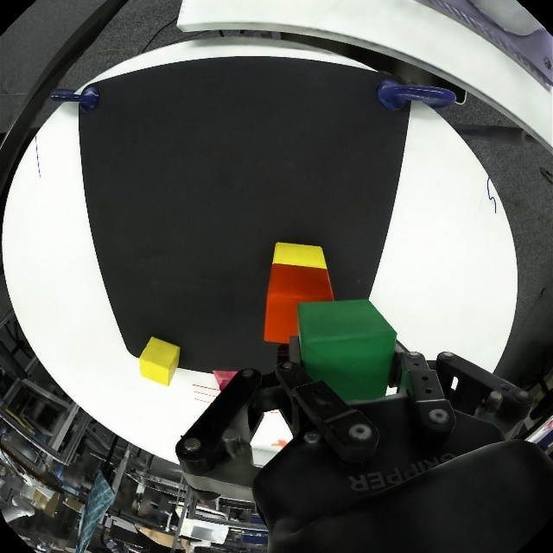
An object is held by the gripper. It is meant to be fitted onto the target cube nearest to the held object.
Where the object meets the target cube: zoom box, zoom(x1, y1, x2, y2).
zoom(230, 240, 480, 490)
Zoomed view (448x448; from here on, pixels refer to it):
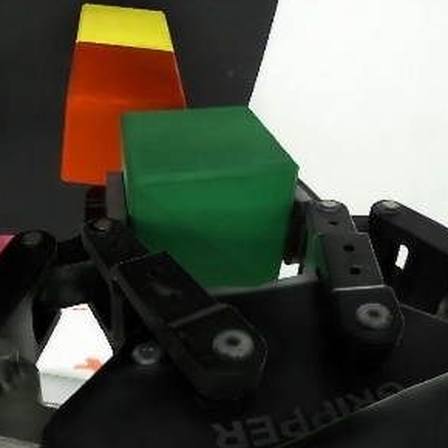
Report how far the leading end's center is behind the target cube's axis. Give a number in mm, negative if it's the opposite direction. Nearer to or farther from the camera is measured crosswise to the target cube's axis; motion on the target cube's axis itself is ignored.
-5
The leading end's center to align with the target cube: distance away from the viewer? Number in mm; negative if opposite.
5
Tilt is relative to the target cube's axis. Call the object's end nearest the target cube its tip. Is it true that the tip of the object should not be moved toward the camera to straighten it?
No
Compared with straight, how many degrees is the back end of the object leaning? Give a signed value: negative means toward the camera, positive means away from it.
-14°
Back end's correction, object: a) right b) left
b
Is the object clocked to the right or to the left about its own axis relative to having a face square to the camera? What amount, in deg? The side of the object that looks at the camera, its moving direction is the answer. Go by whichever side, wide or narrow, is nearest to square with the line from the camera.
Right, 20°
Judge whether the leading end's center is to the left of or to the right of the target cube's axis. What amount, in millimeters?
Right, 26 mm
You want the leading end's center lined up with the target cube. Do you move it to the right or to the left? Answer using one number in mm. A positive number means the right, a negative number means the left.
-26
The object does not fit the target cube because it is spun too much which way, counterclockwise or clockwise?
counterclockwise
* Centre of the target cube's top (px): (120, 149)
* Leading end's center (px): (184, 166)
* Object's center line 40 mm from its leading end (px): (207, 226)
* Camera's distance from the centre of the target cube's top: 19.6 cm
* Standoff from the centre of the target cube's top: 20 mm
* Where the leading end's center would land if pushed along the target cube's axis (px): (179, 134)
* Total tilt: 14°
